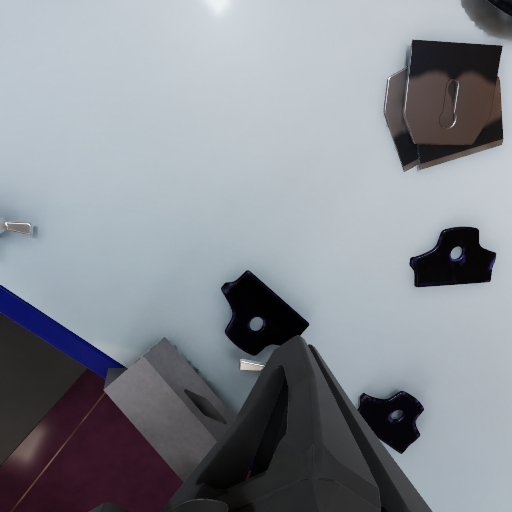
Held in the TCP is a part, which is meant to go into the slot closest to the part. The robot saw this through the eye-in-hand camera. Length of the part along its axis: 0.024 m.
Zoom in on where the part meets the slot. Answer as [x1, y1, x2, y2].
[160, 350, 320, 510]
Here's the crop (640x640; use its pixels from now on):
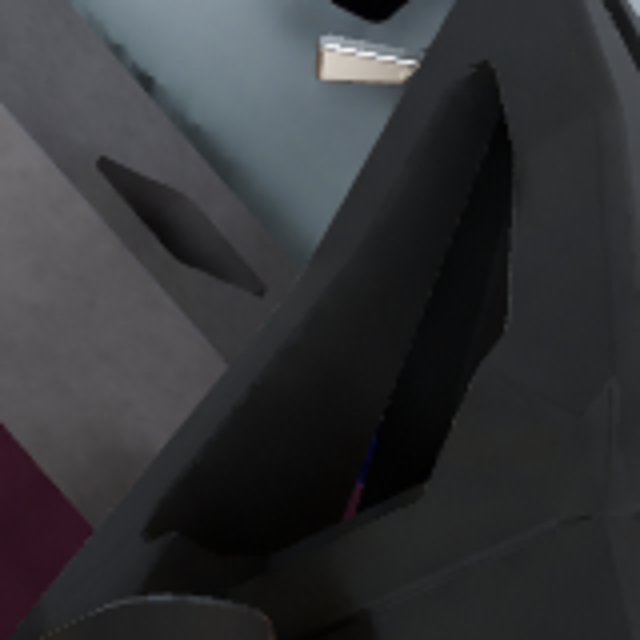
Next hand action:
Tilt the part's rear end 5 degrees further from the camera, pivoting on its leading end. Move the part 3.9 mm toward the top of the picture. Then slide it straight in.
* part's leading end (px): (383, 128)
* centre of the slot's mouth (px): (183, 227)
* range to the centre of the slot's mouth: 20.1 cm
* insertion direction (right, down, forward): [-0.71, 0.61, 0.34]
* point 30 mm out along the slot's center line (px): (379, 83)
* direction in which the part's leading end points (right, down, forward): [-0.68, 0.59, 0.42]
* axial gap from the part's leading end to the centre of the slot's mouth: 27.6 mm
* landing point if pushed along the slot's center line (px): (201, 259)
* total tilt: 5 degrees
